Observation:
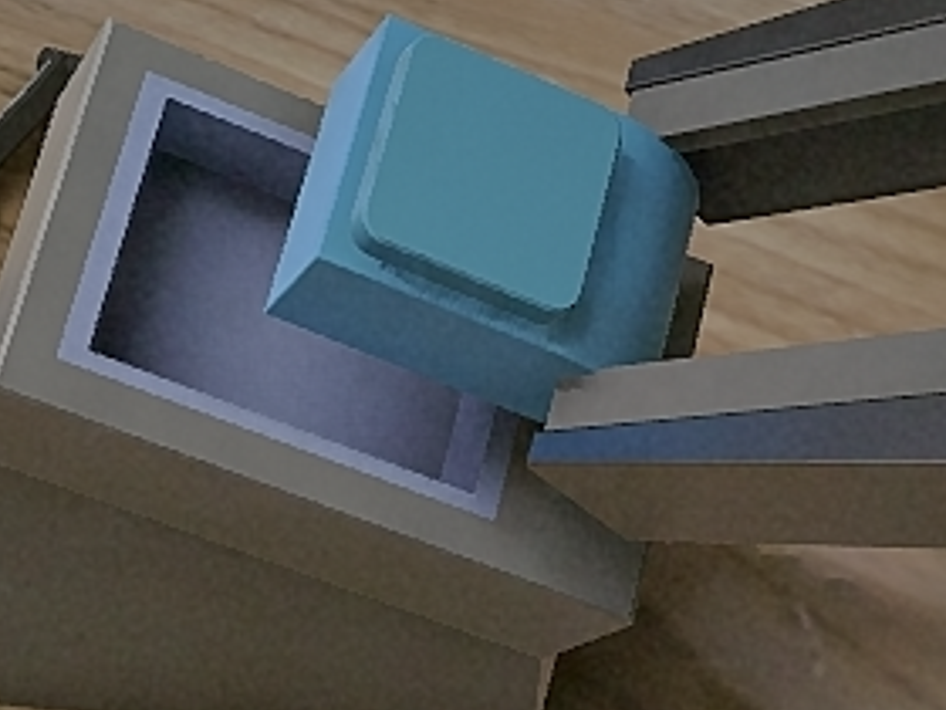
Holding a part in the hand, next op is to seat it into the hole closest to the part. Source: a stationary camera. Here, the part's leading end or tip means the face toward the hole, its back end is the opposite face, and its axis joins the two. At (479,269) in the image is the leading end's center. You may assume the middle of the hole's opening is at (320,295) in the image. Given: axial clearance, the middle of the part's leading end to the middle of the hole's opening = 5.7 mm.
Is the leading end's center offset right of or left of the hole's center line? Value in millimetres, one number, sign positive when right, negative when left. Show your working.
Leading end at (479,269), hole at (320,295)
Gap along the axis ≈ 5.7 mm
Pushed straight in, it lands at (461,284)
Its miss has a component of 141.5 px right
Scale that way ≈ 7.75 px/mm
Offset = 141.5 / 7.75 = 18.3 mm
Final answer: 18.3
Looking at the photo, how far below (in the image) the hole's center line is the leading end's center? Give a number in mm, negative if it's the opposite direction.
-3.4
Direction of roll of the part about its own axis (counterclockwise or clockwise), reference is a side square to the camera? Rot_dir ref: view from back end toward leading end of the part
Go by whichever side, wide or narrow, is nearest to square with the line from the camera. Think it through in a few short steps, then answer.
Across its leading end, its midline runs from (298,196) to (653,340)
Square to the camera, that would run from (348,120) to (609,418)
So it's rolled about 30° counterclockwise
Final answer: counterclockwise
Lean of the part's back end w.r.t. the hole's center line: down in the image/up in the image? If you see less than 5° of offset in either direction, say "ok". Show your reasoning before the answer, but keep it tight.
Leading end at (479,269)
20 mm back along its center line: (547,209)
If it were straight, that would be at (549,213)
The difference has a component of 4.0 px up in the image
At about 8.4 px/mm, that's 4.0 / 8.4 = 0.5 mm
Its back end leans asin(0.5 / 20) = 1° that way, so its leading end points down in the image
Final answer: ok
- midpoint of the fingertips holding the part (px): (636,297)
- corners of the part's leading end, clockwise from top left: (333,82), (681,228), (625,456), (263,313)
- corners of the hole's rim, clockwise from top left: (166,96), (536,245), (474,494), (87,350)
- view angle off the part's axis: 30°
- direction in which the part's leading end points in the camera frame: [-0.29, 0.24, 0.92]
